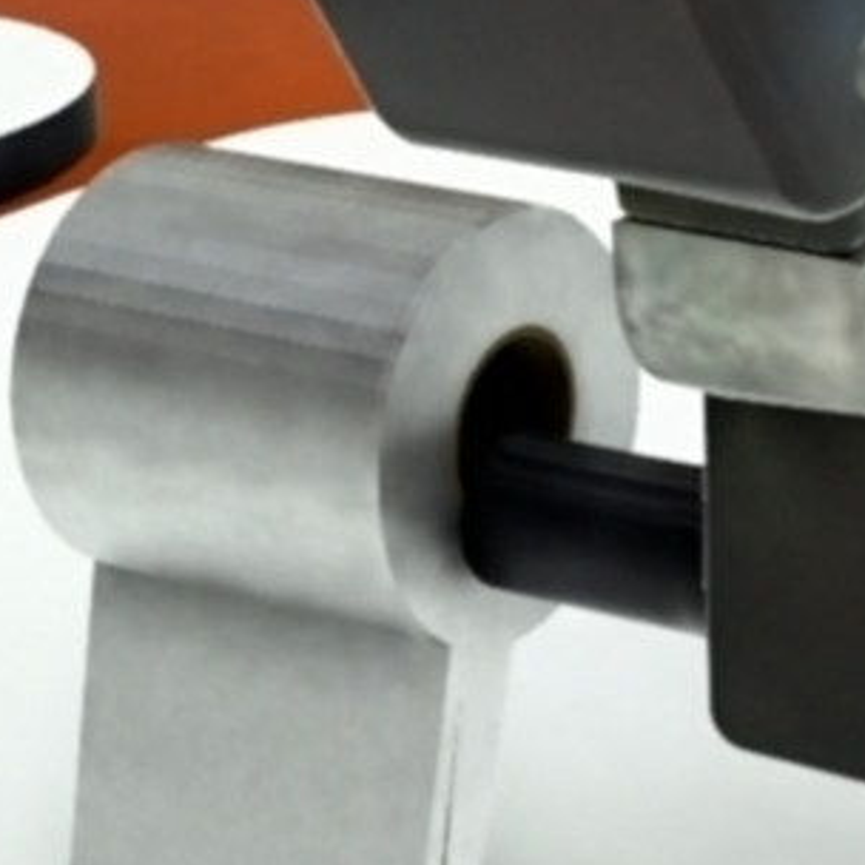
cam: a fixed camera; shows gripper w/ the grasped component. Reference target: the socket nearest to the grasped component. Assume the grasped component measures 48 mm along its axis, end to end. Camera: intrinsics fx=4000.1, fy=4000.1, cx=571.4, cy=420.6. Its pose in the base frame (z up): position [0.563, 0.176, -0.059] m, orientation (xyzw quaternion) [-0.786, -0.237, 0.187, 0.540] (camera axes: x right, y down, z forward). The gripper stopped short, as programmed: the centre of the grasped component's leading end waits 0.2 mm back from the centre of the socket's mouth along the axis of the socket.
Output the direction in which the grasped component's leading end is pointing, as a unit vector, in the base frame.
[-1.00, 0.01, -0.01]
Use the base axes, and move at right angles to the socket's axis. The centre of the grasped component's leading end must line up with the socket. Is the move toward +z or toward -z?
+z
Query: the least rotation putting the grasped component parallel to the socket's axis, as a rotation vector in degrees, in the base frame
[0, 1, 0]
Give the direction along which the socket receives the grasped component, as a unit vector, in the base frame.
[-1.00, 0.00, 0.00]
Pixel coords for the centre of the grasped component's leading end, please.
x=505, y=508
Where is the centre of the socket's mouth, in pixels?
x=515, y=430
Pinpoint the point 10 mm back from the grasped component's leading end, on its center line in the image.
x=628, y=535
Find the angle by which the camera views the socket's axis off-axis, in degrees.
56°
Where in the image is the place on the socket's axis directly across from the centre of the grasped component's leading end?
x=518, y=431
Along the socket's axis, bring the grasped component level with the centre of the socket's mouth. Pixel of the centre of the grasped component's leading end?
x=502, y=507
